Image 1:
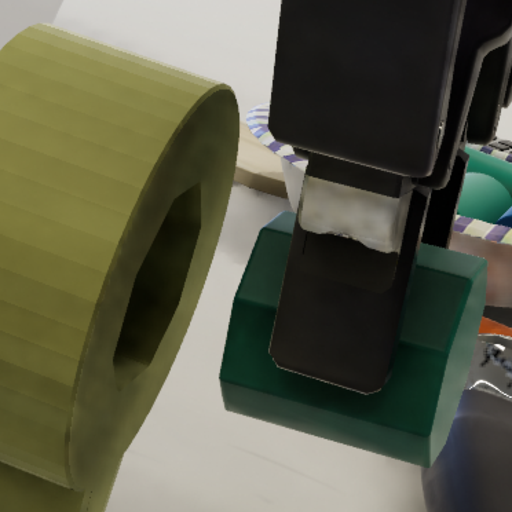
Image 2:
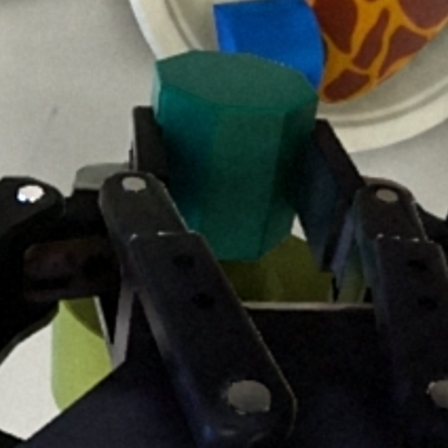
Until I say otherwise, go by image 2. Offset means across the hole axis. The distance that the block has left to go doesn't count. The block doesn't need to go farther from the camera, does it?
Yes, it does.
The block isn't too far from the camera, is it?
No, it isn't.
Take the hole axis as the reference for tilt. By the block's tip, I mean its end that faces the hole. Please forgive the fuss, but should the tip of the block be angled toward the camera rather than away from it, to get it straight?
Yes
